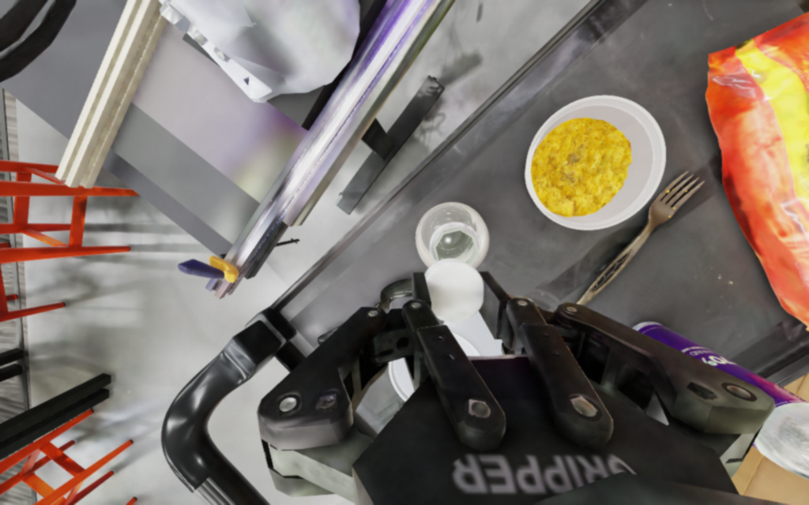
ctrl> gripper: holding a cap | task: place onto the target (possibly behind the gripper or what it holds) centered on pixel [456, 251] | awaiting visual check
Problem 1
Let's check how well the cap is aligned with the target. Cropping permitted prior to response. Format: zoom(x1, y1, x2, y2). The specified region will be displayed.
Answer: zoom(390, 180, 550, 340)
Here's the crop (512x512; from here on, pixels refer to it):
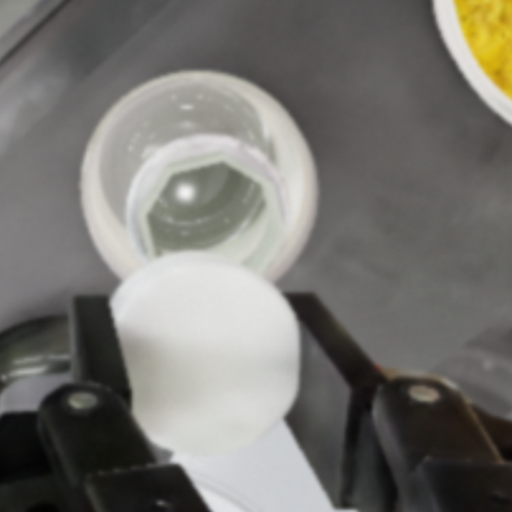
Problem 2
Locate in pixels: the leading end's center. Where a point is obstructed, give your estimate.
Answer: [192, 342]
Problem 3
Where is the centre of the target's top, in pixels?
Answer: [211, 227]
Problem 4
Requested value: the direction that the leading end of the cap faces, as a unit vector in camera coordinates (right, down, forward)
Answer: [-0.01, -0.08, 1.00]
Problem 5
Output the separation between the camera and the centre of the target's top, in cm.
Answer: 17.9 cm
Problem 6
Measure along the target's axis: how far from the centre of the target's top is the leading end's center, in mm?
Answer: Can't tell exactly when looking along the axis: probably 8 to 27 mm. A look from the side would settle it.
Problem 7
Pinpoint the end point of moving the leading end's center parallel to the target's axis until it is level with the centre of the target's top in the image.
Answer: [188, 321]
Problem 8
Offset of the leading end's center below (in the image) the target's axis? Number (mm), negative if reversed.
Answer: 19.4
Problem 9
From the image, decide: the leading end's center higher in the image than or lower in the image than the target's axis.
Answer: lower
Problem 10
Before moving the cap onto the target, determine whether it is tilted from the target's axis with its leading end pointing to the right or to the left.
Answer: left
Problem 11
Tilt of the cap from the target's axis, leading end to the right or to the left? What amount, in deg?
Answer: left, 7°
